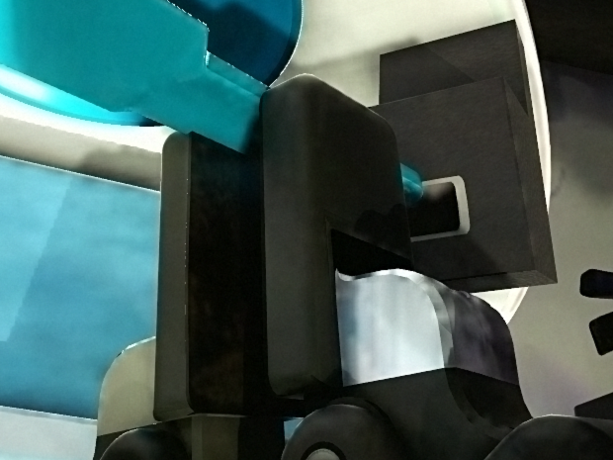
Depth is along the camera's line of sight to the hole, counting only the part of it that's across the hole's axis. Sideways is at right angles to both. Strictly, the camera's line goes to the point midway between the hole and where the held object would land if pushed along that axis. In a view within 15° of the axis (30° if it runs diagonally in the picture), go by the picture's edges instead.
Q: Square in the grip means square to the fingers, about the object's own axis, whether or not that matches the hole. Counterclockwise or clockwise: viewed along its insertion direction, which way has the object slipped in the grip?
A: It has slipped counterclockwise in the grip.

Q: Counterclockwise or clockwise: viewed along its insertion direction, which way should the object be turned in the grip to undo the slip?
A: It should be turned clockwise in the grip.

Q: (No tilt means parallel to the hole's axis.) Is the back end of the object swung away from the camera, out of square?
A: Yes

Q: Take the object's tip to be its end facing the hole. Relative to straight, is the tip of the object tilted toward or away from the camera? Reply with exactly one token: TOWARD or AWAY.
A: TOWARD

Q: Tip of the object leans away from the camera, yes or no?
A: No

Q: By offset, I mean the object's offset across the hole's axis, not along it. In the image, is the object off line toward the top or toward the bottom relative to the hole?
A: Toward the top

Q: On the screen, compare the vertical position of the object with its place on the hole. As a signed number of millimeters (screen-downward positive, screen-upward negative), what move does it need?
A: +1.6 mm

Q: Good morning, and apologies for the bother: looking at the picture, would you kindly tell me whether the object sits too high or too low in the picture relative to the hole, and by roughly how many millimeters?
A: Too high, by 1.6 mm

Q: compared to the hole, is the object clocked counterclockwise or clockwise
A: counterclockwise

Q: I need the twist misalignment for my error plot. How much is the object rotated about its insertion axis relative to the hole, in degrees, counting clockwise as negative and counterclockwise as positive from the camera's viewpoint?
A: 7.3°
